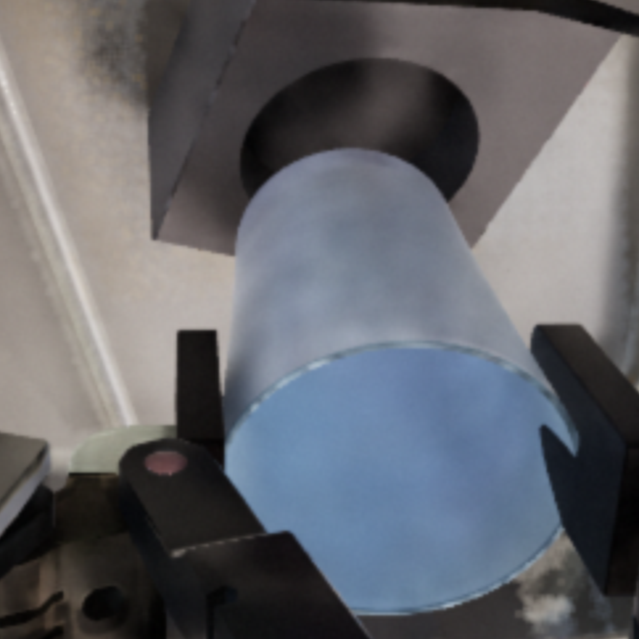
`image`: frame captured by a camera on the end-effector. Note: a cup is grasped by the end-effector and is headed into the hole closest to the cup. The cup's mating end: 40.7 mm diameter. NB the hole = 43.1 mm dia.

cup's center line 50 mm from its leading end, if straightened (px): [388, 469]
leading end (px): [343, 242]
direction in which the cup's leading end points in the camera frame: [0.04, -0.55, 0.83]
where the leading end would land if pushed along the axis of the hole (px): [334, 201]
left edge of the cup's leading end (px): [238, 266]
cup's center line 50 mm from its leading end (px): [379, 414]
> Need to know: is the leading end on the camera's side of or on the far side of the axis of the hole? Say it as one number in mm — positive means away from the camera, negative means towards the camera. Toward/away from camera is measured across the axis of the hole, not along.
+9.3
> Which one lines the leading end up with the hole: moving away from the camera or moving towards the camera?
towards
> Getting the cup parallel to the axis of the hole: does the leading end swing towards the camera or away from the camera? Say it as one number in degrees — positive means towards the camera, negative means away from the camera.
+14
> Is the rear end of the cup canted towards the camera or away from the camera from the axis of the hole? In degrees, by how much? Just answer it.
towards, 14°
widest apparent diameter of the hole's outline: 243 px
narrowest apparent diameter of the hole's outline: 180 px
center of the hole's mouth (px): [358, 157]
